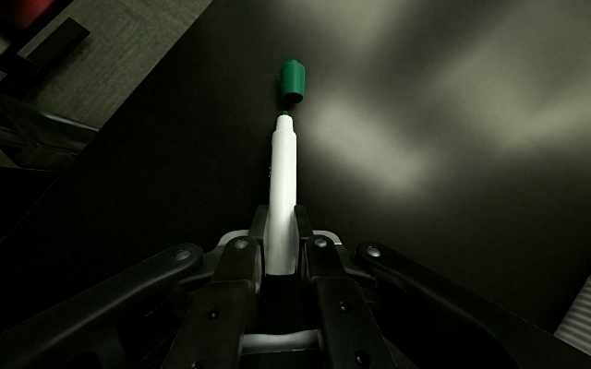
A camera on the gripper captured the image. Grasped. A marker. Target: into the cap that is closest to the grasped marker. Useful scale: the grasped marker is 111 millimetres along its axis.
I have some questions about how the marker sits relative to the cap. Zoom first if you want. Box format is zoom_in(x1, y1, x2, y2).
zoom_in(250, 70, 350, 170)
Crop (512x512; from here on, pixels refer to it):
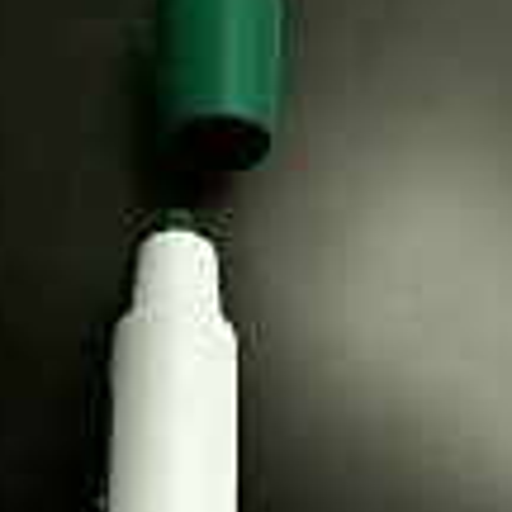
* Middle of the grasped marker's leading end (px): (179, 213)
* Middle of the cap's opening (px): (217, 147)
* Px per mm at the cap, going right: 6.7
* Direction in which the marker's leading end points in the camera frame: [0.01, -0.96, 0.29]
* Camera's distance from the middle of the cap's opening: 15.0 cm
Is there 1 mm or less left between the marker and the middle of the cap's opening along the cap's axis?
No
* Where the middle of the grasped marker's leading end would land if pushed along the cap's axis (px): (180, 146)
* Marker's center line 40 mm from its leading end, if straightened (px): (172, 480)
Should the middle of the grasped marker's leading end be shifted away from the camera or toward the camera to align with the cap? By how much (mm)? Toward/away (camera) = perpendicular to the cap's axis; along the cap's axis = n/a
Toward, 0.3 mm
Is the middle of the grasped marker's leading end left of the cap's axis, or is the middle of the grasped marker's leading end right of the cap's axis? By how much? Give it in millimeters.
Left, 5.4 mm
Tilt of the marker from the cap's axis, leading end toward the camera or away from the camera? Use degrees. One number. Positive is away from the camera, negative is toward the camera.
14
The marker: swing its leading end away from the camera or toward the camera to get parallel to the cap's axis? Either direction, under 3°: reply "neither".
Toward
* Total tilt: 14°
